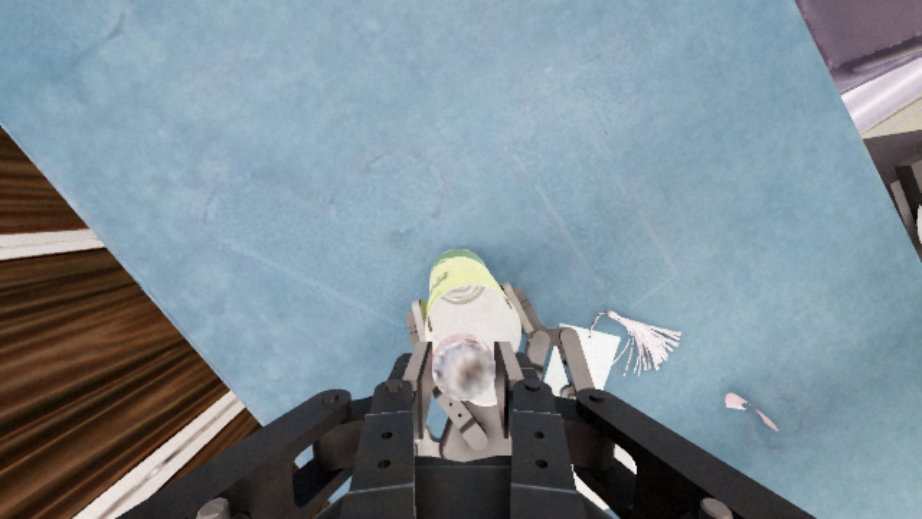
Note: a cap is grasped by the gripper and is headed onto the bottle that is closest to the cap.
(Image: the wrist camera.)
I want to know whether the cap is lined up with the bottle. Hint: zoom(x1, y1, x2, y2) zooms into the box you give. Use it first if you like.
zoom(390, 250, 550, 410)
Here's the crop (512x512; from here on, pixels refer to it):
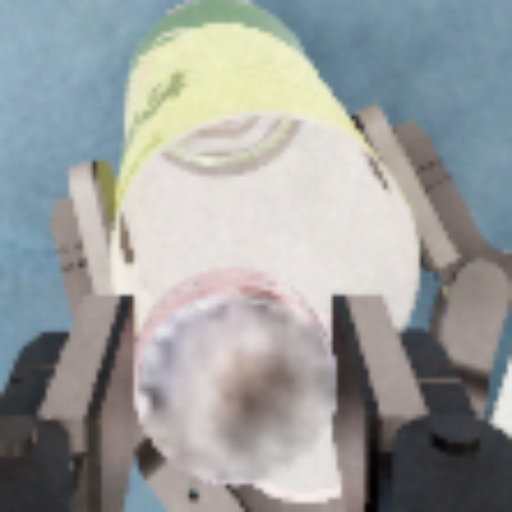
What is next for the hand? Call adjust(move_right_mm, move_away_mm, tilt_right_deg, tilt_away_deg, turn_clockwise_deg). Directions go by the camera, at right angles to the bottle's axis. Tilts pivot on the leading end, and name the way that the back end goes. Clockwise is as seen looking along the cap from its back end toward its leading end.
adjust(9.9, 14.0, 1, 5, 0)
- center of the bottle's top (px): (307, 426)
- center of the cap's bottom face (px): (232, 364)
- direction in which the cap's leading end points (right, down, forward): [0.01, -0.08, 1.00]
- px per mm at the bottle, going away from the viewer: 6.2
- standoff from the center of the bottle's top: 6.4 mm
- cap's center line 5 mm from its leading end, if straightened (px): (233, 381)
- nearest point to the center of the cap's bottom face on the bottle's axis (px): (310, 449)
